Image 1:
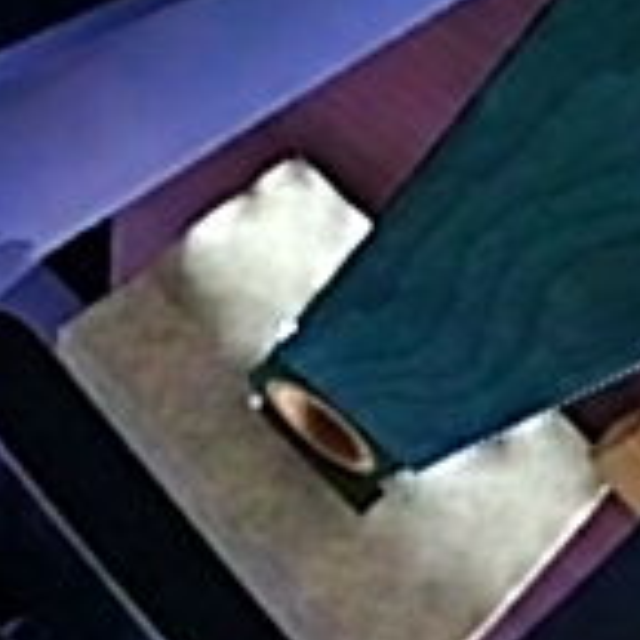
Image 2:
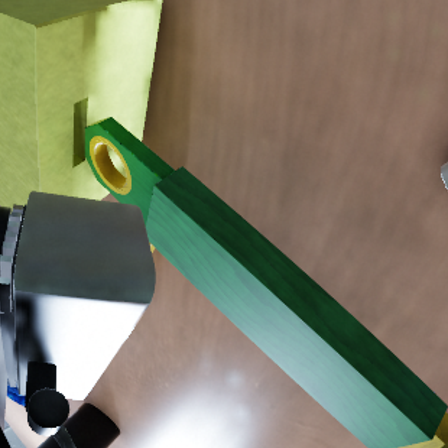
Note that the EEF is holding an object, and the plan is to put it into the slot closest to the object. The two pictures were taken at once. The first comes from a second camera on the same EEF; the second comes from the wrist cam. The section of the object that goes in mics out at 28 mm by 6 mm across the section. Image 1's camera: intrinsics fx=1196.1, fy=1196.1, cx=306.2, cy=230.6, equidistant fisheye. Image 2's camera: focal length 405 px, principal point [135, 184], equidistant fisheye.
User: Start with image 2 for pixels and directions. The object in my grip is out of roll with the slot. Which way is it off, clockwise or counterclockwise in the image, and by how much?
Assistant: Counterclockwise, by 7.7°.

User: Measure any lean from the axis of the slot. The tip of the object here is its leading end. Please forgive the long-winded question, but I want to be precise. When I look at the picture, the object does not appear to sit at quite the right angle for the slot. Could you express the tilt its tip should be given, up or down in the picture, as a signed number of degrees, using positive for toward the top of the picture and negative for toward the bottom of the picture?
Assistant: -10.0°

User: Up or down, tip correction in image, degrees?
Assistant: Down 10.0°

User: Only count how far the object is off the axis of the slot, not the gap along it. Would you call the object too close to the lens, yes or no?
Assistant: Yes
